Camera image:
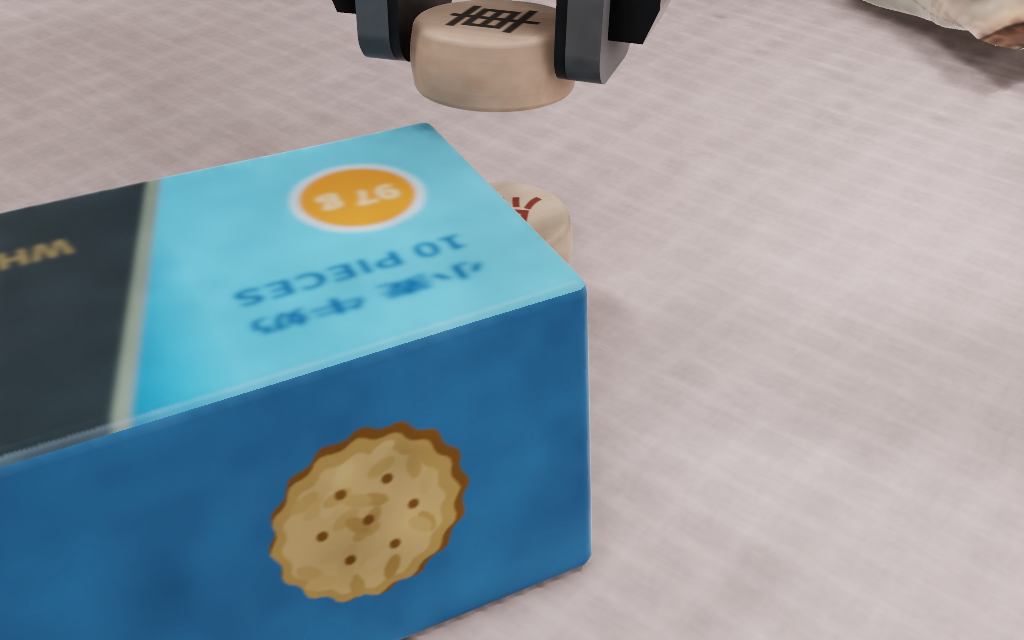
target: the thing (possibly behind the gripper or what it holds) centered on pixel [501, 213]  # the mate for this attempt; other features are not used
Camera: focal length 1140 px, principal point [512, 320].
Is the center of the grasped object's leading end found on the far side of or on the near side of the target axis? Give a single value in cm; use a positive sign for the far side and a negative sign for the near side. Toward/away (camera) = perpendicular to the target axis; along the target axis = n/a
-1.28
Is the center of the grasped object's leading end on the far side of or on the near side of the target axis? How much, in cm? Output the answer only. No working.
near side, 1.28 cm
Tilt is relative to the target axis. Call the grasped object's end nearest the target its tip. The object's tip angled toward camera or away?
toward
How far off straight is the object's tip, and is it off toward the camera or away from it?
7°, toward the camera
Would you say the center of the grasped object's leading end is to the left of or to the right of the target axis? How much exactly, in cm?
left, 0.13 cm
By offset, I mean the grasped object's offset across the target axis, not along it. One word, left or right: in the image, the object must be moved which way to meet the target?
right
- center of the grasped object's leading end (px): [494, 87]
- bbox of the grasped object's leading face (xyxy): [414, 63, 574, 114]
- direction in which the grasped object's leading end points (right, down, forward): [-0.01, 0.87, 0.50]
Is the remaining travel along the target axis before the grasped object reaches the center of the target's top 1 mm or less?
no
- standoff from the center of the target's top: 3.01 cm
